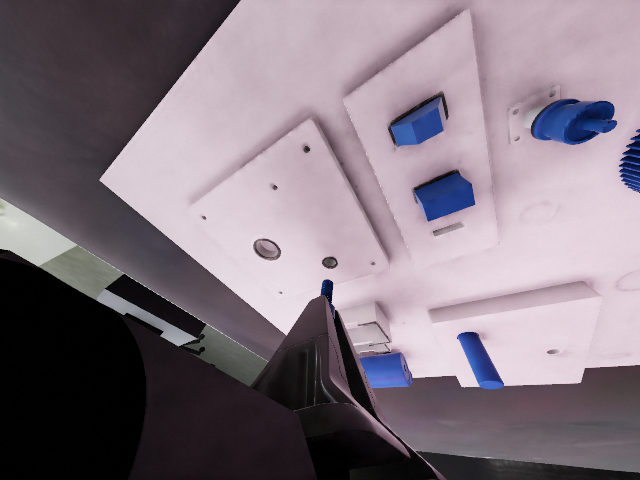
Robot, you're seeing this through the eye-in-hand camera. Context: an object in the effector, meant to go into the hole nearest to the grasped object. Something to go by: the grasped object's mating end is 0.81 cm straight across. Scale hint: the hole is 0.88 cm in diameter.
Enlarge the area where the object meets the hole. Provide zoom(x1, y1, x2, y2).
zoom(260, 230, 360, 330)
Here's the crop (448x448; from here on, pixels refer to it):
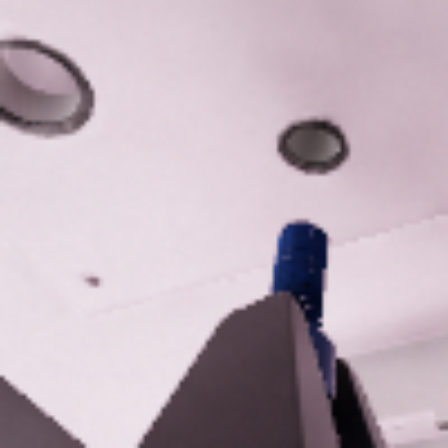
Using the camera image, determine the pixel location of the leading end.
(303, 237)
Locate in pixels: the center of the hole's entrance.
(313, 146)
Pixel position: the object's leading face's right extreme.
(329, 240)
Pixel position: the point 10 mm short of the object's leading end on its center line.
(297, 288)
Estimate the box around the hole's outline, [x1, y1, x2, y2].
[287, 127, 339, 165]
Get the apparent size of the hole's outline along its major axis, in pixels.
52 px
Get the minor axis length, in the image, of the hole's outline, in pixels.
38 px
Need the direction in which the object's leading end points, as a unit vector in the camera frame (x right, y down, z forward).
[0.12, -0.58, 0.81]
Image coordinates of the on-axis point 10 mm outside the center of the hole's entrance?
(307, 189)
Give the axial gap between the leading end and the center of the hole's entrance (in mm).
16.8 mm
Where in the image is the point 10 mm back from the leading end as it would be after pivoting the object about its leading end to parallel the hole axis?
(297, 288)
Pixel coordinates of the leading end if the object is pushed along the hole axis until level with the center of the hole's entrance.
(313, 162)
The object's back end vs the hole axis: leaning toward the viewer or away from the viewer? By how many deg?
Toward, 1.1 degrees
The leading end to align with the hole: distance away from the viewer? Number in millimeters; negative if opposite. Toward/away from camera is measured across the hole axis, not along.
-3.7
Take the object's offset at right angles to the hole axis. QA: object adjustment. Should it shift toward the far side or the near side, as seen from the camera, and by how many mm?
Near side, 3.7 mm
